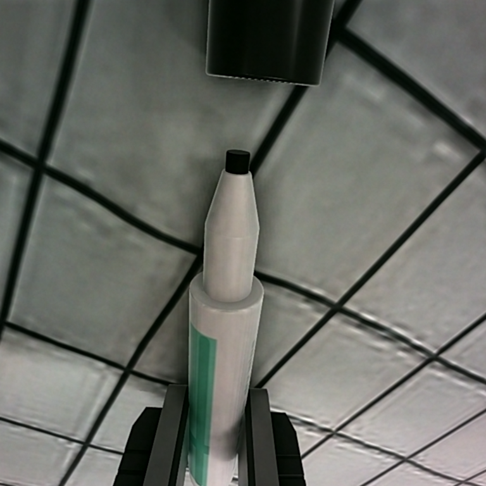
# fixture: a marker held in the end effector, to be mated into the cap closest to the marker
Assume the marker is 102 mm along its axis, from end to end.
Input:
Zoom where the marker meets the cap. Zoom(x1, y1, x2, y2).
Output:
zoom(140, 0, 420, 280)
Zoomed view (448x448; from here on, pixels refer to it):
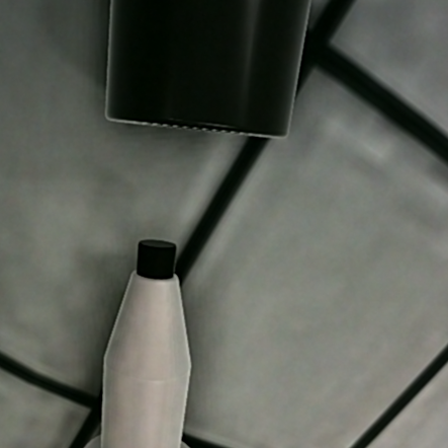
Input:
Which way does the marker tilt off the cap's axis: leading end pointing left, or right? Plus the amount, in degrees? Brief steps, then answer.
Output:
Leading end at (157, 243)
20 mm back along its center line: (143, 411)
If it were straight, that would be at (144, 410)
The difference has a component of 0.4 px left
At about 8.16 px/mm, that's 0.4 / 8.16 = 0.0 mm
Its tail end leans asin(0.0 / 20) = 0° that way
So: 0°
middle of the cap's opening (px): (196, 129)
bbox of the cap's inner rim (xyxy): [138, 123, 254, 135]
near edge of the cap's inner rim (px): (198, 128)
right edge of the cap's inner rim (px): (254, 135)
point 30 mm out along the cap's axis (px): (165, 416)
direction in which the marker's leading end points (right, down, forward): [0.09, -0.88, -0.47]
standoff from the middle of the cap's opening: 10.4 mm
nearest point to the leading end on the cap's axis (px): (183, 249)
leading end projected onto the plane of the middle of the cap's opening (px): (167, 126)
